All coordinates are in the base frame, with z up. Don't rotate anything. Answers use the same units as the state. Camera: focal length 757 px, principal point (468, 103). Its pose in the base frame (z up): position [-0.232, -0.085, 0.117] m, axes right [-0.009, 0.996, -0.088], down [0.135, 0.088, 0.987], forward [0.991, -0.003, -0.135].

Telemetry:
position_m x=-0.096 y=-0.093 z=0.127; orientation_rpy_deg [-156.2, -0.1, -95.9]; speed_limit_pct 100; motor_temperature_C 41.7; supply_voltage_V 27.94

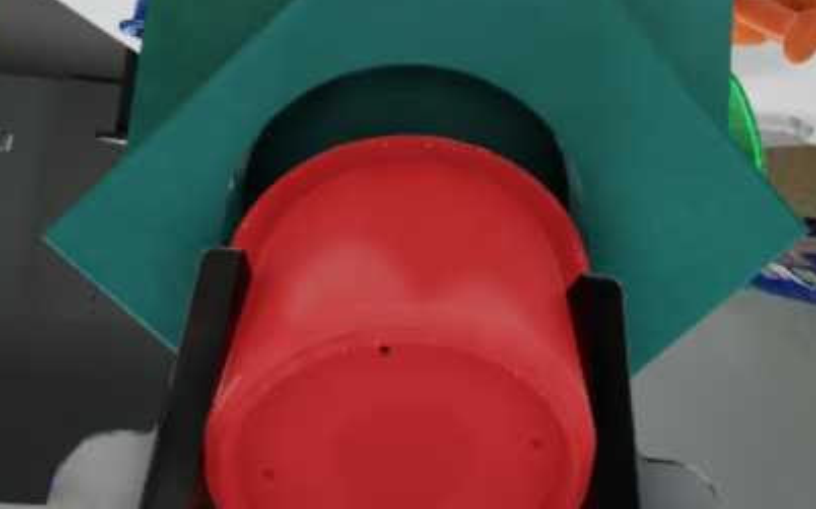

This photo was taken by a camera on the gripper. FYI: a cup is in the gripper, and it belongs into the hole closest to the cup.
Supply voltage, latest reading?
27.94 V

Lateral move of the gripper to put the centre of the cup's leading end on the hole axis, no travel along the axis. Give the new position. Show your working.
Now at x=-0.096 y=-0.093 z=0.127
Move by x=-0.003 y=-0.001 z=-0.007
x: -0.096 - 0.003 = -0.099
y: -0.093 - 0.001 = -0.094
z: 0.127 - 0.007 = 0.120
Final answer: x=-0.099 y=-0.094 z=0.120
